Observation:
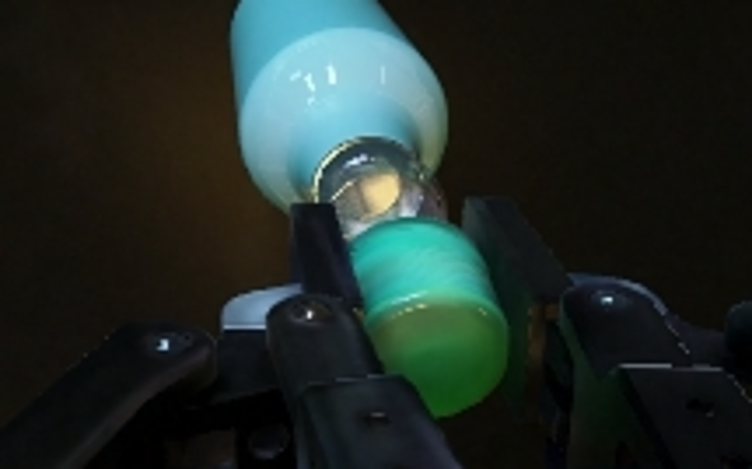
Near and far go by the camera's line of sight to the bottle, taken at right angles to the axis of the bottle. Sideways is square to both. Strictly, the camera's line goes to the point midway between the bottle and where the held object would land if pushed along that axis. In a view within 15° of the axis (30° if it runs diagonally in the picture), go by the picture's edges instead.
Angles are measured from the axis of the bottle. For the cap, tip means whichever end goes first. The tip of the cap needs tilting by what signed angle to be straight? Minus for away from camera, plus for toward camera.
-7°
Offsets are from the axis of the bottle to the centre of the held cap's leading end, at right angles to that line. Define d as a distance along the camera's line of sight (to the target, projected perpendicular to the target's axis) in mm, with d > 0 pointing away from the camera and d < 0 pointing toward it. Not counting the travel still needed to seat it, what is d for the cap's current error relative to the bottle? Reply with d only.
2
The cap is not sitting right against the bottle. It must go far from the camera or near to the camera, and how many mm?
Near to the camera, by 2 mm.
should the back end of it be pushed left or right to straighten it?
right
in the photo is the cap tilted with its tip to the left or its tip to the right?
right
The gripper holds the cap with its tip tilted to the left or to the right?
The tip is tilted to the right.
